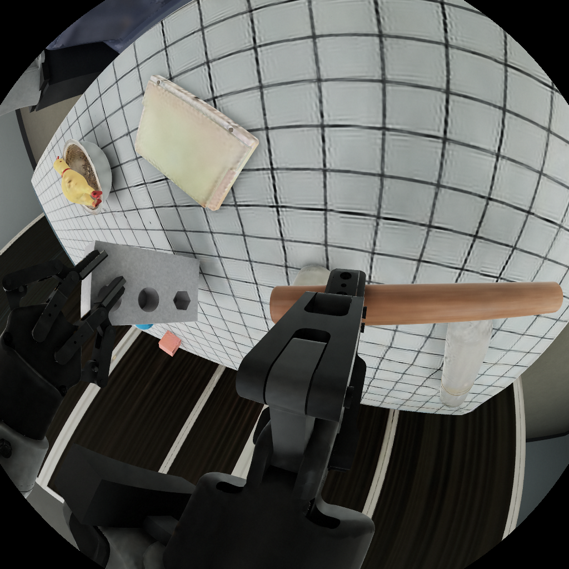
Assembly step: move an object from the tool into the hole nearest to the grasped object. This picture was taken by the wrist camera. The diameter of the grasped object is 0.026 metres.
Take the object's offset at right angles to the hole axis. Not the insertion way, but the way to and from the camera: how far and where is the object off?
2.6 mm too close to the camera
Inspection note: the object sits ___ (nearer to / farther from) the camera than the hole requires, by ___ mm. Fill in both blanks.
Nearer to, 2.6 mm
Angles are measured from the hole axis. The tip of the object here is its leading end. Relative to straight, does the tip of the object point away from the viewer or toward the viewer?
toward
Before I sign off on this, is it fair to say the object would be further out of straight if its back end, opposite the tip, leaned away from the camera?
Yes
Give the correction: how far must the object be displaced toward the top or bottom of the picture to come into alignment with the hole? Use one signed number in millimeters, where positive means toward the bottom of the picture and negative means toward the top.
+2.1 mm
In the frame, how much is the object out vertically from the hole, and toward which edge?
2.1 mm, toward the top edge
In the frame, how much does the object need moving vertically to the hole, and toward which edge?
2.1 mm, toward the bottom edge
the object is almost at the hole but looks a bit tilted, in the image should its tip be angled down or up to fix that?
its tip should be angled up.
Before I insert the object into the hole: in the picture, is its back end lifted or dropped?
Lifted
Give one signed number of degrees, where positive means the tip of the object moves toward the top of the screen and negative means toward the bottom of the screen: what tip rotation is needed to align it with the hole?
2
